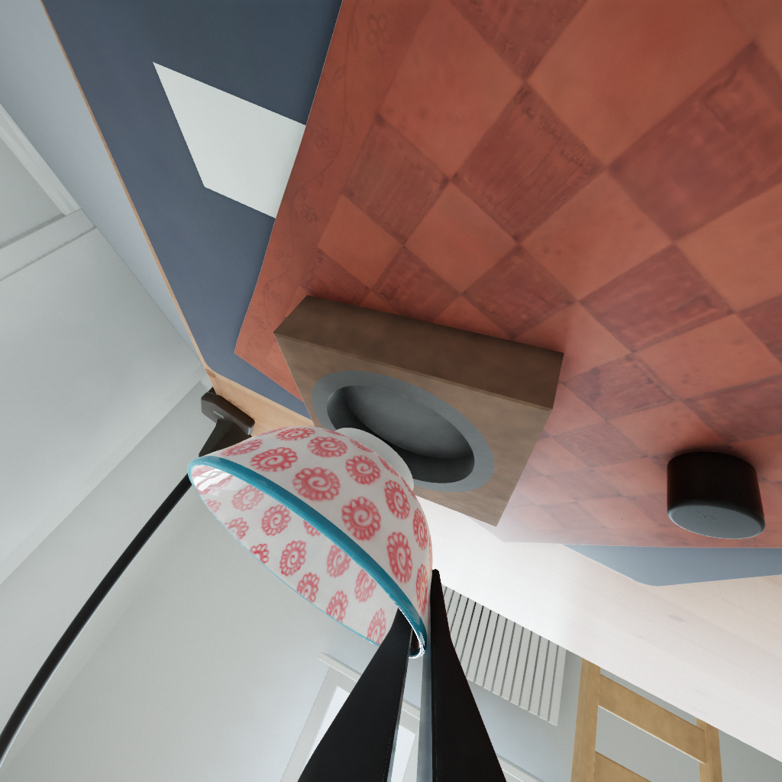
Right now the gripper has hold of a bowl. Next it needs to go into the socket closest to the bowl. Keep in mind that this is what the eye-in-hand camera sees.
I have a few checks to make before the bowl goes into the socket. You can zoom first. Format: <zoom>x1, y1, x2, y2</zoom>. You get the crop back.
<zoom>240, 320, 560, 640</zoom>
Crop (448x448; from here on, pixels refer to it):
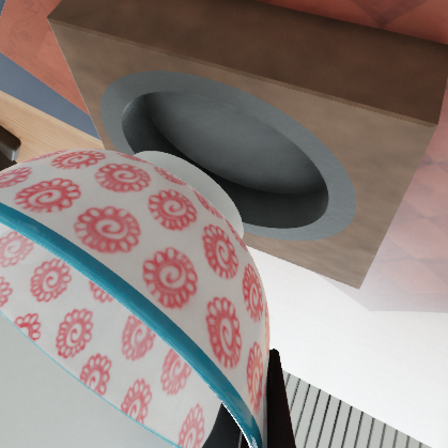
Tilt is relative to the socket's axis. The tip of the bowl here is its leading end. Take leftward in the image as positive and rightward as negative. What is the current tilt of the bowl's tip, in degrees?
-8.5°
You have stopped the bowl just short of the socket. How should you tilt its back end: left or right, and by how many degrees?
Right, 8.5°
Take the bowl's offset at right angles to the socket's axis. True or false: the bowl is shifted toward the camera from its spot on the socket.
False
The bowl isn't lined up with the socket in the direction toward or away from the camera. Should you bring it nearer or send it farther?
Nearer
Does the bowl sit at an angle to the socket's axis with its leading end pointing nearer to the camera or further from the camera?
Further
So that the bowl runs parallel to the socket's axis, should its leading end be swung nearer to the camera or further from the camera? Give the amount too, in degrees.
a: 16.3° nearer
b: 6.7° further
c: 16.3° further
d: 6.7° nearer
d
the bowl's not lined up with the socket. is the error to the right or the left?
to the left
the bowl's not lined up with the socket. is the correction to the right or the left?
to the right
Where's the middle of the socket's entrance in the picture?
(219, 167)
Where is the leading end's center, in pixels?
(184, 200)
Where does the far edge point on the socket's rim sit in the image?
(199, 204)
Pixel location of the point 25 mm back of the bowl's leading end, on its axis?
(144, 253)
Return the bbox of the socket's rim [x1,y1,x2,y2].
[121, 91, 328, 228]
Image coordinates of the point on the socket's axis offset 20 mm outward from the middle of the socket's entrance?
(197, 212)
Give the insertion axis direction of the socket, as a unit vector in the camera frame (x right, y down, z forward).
[0.40, -0.73, 0.55]
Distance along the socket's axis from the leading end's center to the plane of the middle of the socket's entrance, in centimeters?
1.64 cm
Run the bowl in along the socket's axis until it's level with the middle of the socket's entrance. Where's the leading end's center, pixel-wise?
(202, 164)
